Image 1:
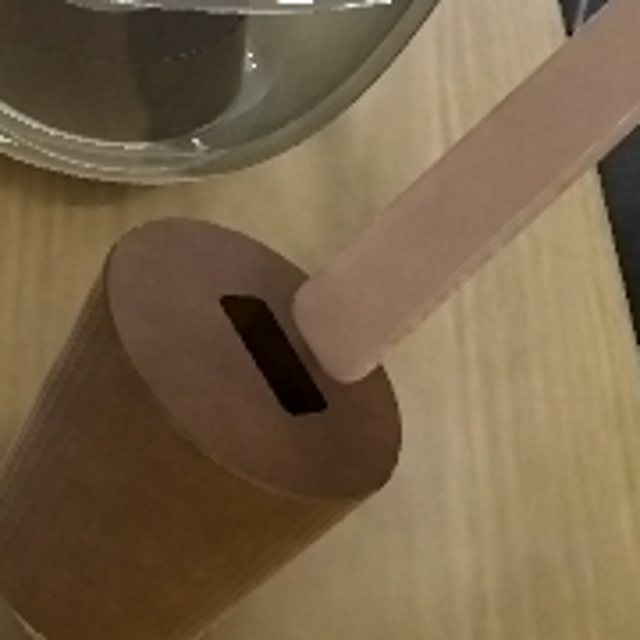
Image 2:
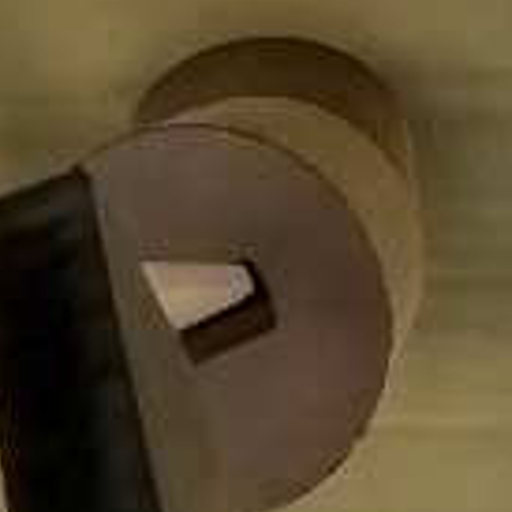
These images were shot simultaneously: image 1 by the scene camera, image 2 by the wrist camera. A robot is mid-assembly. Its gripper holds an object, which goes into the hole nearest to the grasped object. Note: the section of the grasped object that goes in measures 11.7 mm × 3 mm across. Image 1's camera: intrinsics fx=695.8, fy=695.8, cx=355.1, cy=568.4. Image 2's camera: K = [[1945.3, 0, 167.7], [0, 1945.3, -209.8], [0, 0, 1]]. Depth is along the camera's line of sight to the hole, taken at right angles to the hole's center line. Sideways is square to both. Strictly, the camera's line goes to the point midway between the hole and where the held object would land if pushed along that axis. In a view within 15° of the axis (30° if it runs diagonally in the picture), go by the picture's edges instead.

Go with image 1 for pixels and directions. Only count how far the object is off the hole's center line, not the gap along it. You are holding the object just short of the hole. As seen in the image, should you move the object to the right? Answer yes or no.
No

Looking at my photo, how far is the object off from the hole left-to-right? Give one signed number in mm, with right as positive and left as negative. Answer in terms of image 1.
+3.0 mm

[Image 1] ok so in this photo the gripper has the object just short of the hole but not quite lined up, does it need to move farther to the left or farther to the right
farther to the left

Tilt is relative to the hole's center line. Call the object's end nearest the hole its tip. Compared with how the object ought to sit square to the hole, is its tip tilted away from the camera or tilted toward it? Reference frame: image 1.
Toward it

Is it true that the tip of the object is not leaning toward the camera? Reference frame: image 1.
No

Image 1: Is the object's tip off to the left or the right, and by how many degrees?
The left, 5°

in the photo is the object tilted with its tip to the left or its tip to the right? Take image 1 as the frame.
left

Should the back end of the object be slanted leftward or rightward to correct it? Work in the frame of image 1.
It should be slanted leftward.
